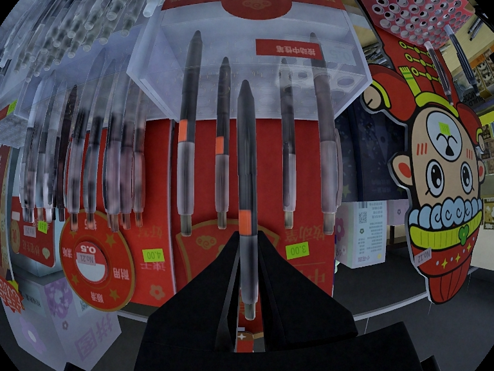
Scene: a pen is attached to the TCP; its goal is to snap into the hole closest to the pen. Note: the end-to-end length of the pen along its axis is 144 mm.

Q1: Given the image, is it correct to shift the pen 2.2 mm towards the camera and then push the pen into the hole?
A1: Not yet. That move goes the wrong way. Swing the pen's back end 2.7° towards the camera, pivoting on its leading end. Move the pen 2.2 mm away from the camera. Then guide it straight in.
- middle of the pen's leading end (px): (245, 80)
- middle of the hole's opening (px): (244, 75)
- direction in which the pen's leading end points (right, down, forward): [-0.02, -1.00, 0.05]
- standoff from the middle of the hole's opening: 5.6 mm
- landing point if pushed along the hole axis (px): (245, 73)
